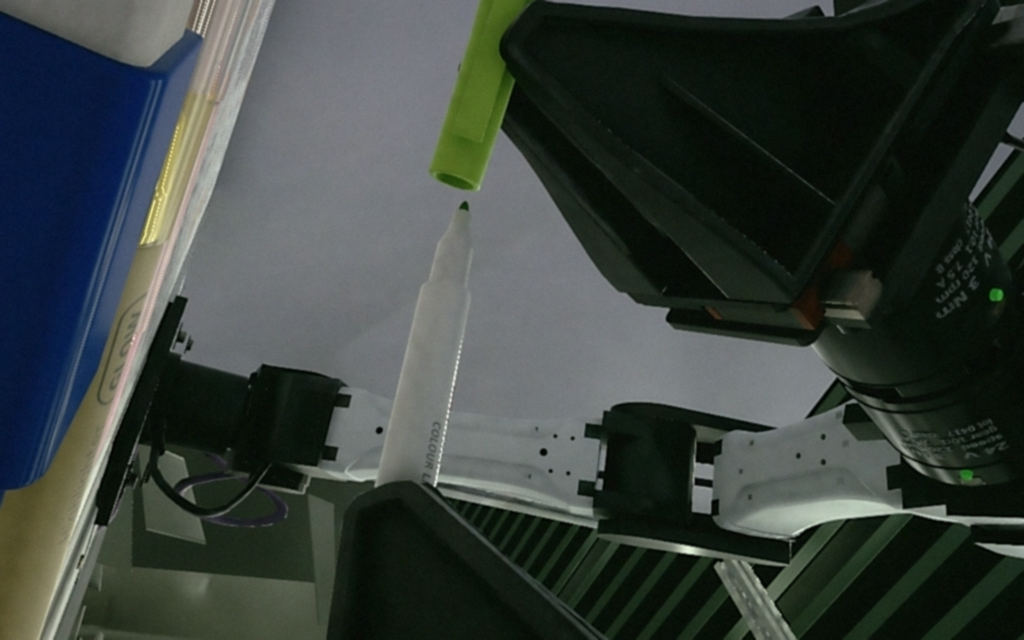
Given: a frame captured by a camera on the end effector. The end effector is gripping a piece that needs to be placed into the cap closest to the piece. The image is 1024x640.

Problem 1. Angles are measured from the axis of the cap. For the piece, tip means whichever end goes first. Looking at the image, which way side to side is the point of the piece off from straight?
Left
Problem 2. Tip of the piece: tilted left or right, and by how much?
Left by 4°
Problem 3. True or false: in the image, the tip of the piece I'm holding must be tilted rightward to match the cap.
True
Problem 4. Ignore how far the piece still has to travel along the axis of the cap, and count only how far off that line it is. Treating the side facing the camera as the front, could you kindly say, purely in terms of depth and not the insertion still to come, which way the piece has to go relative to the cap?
Toward the front
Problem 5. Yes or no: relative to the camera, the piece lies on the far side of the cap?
Yes
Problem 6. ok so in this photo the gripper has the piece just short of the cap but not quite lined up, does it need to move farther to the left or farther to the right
farther to the left
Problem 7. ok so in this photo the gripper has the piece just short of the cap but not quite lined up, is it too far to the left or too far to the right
too far to the right
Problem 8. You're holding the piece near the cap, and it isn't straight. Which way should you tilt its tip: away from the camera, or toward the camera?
toward
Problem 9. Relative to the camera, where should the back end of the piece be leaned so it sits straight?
Away from the camera
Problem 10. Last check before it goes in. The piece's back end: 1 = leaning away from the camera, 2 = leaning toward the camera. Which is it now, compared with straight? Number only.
2
